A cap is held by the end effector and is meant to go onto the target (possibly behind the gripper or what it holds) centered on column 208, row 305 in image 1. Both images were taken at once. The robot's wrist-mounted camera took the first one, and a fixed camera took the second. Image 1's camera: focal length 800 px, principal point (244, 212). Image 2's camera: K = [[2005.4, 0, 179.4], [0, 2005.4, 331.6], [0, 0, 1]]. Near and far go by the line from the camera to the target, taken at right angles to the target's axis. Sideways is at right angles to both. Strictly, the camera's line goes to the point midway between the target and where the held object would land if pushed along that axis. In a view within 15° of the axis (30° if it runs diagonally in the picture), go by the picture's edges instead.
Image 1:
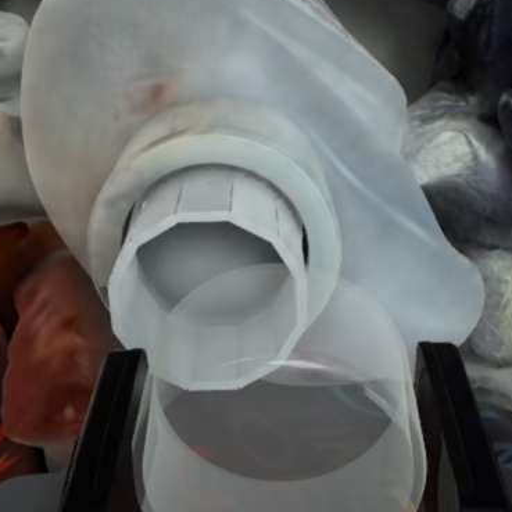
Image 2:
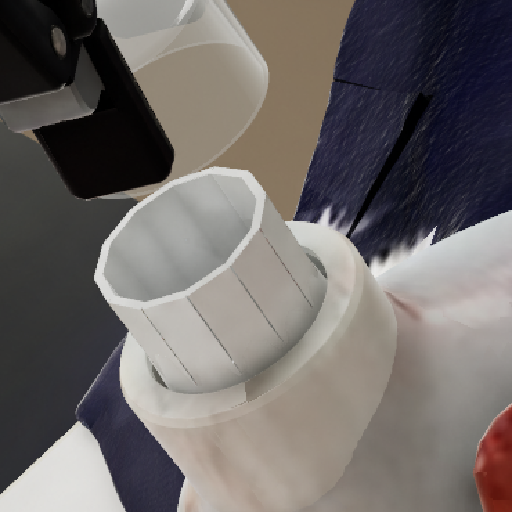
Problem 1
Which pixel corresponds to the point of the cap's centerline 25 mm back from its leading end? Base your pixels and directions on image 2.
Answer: (107, 26)
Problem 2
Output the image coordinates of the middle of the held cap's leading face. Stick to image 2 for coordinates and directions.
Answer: (166, 118)
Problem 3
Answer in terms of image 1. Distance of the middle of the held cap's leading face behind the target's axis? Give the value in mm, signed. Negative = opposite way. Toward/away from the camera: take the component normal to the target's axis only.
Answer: 4.6
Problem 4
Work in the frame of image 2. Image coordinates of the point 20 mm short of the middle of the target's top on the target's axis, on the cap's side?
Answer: (130, 166)
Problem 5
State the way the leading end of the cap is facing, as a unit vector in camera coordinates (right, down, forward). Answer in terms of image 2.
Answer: [0.45, 0.65, 0.61]
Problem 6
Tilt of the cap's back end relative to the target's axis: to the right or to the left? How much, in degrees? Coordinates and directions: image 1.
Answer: left, 1.3°
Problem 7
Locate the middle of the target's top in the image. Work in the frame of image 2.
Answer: (179, 235)
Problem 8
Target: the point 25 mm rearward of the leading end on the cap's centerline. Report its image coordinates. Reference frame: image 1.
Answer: (278, 477)
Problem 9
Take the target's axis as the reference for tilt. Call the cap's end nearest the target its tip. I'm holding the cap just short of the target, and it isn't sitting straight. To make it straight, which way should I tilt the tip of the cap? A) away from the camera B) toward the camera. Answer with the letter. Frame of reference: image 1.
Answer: A
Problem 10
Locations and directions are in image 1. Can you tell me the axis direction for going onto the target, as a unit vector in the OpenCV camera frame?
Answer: [0.01, -0.34, 0.94]
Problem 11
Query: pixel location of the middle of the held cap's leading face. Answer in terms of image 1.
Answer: (278, 380)
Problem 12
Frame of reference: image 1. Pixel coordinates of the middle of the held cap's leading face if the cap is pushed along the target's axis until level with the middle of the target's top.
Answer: (275, 328)
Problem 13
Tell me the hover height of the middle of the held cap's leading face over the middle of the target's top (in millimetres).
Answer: 19.4 mm
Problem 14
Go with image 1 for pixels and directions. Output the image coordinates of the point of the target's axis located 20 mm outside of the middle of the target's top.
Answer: (202, 356)
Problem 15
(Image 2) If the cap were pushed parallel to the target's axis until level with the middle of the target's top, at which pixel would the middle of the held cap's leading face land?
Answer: (211, 185)
